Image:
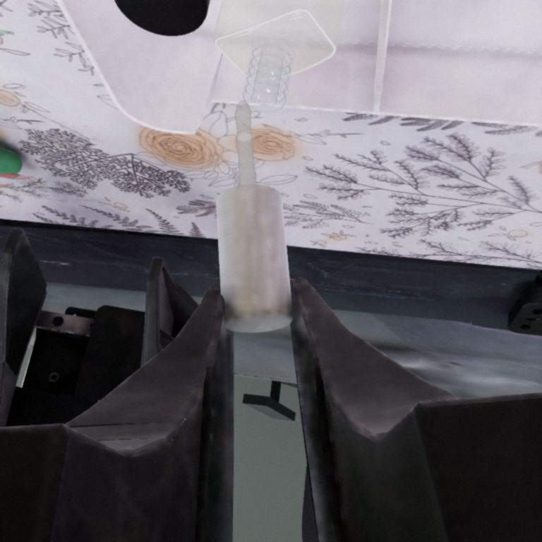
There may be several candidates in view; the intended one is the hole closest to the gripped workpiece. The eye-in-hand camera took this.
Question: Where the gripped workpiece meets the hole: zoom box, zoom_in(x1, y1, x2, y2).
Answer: zoom_in(120, 40, 300, 220)
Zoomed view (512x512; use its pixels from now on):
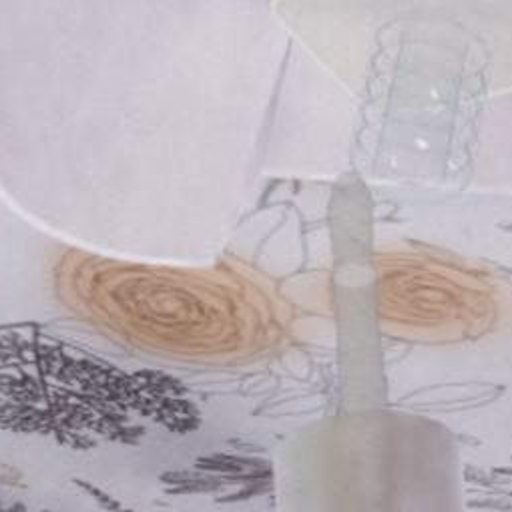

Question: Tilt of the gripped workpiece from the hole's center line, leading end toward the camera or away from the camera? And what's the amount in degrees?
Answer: away, 3 degrees

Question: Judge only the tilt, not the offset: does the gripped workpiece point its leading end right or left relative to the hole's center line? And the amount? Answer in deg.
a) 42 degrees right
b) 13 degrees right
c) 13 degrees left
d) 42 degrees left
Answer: c

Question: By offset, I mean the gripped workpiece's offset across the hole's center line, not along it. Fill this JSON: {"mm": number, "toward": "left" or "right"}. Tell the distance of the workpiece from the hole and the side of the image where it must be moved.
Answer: {"mm": 5, "toward": "right"}

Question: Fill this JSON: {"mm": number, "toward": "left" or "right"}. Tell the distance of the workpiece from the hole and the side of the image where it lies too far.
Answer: {"mm": 5, "toward": "left"}

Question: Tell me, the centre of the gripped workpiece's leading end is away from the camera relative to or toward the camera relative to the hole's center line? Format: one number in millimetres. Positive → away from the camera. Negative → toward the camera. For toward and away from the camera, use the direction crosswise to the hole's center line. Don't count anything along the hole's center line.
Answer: -3

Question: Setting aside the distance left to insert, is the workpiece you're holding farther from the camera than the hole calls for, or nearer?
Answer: Nearer
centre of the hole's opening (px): (408, 172)
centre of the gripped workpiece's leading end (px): (347, 178)
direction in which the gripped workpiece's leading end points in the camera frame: [-0.08, -0.93, 0.35]
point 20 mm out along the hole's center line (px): (370, 365)
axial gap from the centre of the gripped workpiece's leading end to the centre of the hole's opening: 4 mm
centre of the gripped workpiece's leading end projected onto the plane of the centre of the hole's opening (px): (356, 137)
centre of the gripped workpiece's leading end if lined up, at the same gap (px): (400, 212)
